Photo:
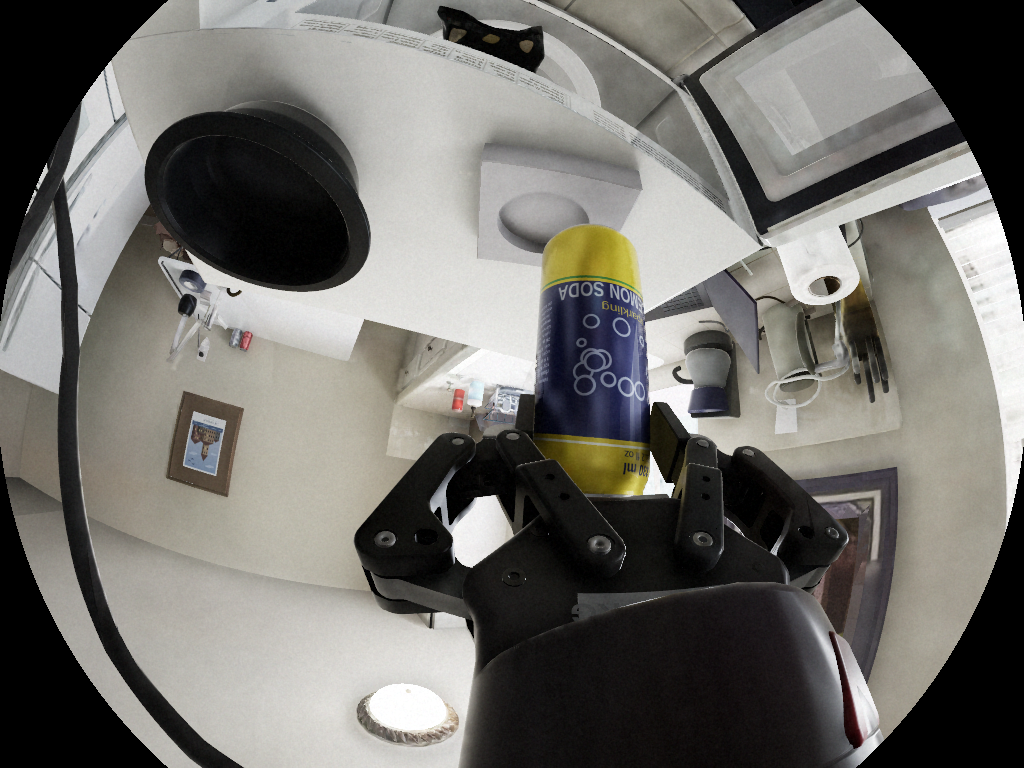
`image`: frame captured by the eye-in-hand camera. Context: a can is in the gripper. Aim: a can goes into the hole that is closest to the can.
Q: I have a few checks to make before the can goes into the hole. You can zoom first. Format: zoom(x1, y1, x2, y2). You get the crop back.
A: zoom(350, 100, 870, 620)
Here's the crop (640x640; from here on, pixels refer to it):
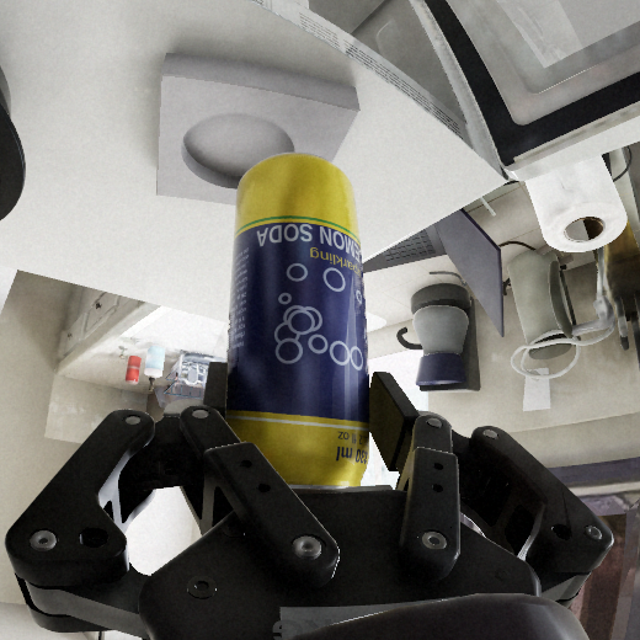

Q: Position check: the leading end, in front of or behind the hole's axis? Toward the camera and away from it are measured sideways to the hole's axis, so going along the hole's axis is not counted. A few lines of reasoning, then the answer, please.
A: Leading end at (295, 186), hole at (237, 154)
Gap along the axis ≈ 27.1 mm
Pushed straight in, it lands at (293, 148)
Its miss has a component of 7.8 px toward the viewer
Scale that way ≈ 1.24 px/mm
Offset = 7.8 / 1.24 = 6.3 mm
Answer: In front

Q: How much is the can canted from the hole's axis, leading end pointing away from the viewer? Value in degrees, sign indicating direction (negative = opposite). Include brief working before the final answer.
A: If it were straight, the can would be seen about 50° from end-on
It's seen about 49° from end-on
Its tail end leans 50 - 49 = 1° toward the viewer, so its leading end points away from the viewer
Answer: 1

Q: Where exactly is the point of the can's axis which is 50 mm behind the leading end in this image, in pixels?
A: (297, 270)

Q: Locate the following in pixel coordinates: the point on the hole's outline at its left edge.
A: (181, 154)

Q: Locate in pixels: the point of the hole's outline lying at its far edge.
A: (239, 189)

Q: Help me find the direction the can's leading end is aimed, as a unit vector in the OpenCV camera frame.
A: [0.09, -0.94, 0.33]

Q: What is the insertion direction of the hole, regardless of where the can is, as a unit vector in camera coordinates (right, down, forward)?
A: [0.10, -0.95, 0.30]

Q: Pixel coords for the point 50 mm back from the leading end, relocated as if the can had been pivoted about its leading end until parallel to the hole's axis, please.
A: (295, 272)

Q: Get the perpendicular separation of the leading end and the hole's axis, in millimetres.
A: 31.2 mm
